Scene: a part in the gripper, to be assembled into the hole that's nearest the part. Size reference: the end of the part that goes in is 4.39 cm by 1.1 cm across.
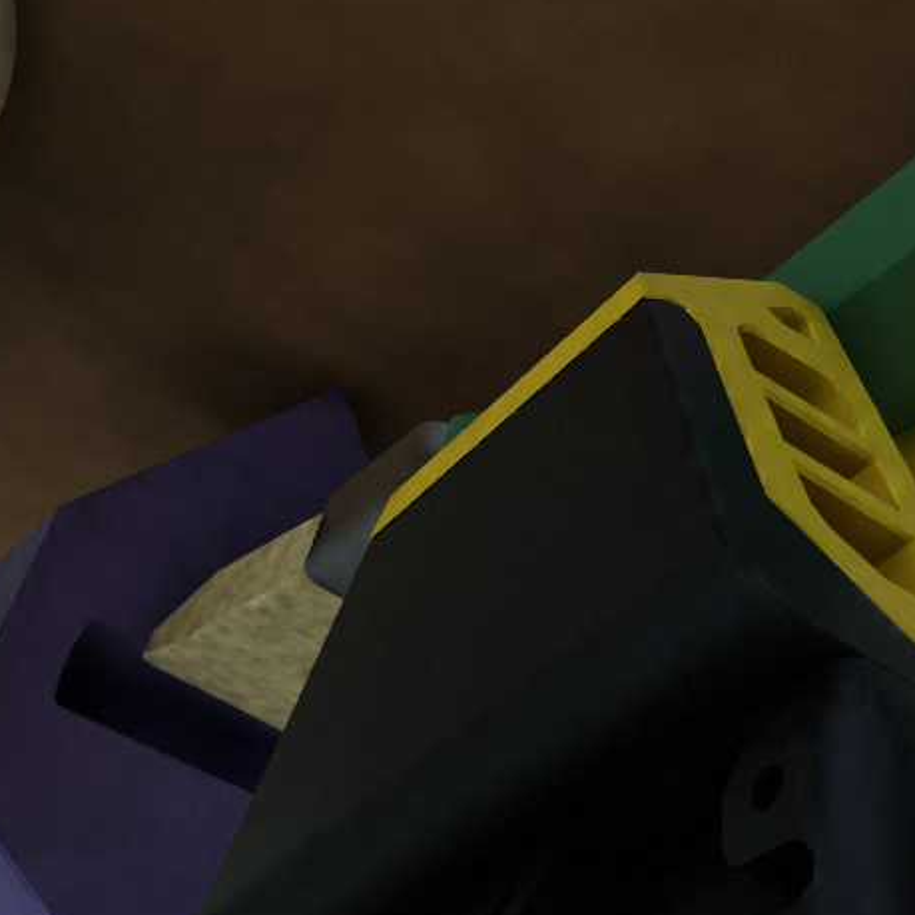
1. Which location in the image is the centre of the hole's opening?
(213, 724)
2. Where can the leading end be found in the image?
(280, 711)
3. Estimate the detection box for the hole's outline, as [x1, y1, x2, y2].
[48, 614, 365, 832]
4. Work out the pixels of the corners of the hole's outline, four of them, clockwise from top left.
(87, 614), (365, 746), (337, 832), (48, 700)
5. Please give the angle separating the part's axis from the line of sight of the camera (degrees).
30°
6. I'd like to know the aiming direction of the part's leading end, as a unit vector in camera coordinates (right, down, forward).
[-0.57, 0.48, 0.67]
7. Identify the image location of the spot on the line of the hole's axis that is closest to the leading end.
(222, 720)
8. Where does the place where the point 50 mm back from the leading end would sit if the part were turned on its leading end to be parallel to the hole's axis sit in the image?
(450, 623)
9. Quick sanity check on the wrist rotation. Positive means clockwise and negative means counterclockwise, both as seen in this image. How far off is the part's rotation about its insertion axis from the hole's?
2°
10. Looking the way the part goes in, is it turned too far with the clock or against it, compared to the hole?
With it
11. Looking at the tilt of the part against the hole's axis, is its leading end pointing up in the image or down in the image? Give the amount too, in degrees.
Down, 3°
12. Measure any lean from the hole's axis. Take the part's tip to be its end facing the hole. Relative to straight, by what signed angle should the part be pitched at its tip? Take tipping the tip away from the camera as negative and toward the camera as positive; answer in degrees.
-3°
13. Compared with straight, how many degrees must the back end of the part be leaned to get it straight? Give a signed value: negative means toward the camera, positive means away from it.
-3°
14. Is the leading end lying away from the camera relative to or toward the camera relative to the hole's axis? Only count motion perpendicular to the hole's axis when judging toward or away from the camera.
Away
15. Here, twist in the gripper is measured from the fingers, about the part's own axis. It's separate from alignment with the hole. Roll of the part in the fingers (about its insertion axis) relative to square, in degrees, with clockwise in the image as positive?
2°
